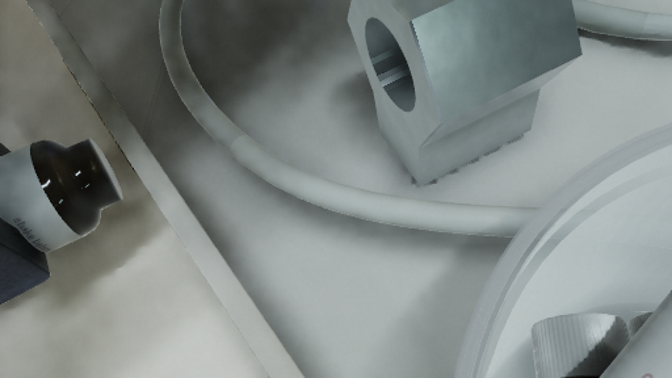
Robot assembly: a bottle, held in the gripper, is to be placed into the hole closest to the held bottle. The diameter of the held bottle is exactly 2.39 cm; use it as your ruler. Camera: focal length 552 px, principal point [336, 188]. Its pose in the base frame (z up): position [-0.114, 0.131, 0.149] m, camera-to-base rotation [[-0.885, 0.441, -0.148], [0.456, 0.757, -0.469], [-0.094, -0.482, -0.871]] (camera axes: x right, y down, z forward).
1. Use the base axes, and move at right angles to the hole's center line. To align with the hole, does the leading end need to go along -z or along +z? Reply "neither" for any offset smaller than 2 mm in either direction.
-z
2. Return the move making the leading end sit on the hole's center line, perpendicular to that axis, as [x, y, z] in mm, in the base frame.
[0.0, 4.3, -4.4]
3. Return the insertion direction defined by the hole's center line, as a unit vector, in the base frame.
[-1.00, 0.00, 0.00]
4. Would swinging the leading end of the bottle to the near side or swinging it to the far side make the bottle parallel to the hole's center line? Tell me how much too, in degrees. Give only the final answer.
Near side, 1 degree
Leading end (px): [105, 169]
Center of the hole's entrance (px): [389, 66]
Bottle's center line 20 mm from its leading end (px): [21, 207]
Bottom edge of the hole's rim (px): [408, 112]
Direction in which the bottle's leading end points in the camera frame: [0.88, -0.43, 0.17]
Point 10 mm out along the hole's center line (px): [354, 82]
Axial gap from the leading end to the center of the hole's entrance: 73.3 mm
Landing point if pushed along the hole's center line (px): [380, 43]
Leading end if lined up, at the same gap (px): [119, 192]
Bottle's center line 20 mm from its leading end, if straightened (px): [22, 207]
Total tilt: 2 degrees
